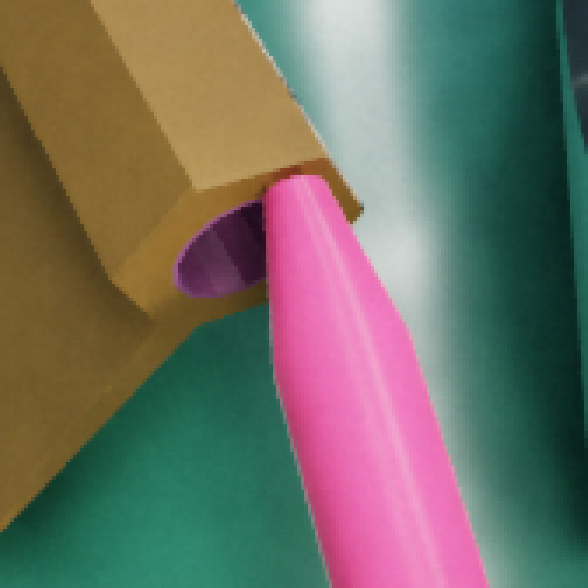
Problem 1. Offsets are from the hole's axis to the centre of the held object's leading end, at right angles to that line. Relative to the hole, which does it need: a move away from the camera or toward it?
away

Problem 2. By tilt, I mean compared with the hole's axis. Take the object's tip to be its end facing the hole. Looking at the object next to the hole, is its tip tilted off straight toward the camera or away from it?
Its tip is tilted off toward the camera.

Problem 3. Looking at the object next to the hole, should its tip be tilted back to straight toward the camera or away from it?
Its tip should be tilted back away from the camera.

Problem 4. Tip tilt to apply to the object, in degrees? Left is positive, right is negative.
+12°

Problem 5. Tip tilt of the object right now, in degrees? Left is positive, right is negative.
-12°

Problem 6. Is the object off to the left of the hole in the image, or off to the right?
It's off to the right.

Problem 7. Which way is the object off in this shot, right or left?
It's off to the right.

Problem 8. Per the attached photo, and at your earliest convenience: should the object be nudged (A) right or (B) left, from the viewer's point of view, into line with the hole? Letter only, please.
B
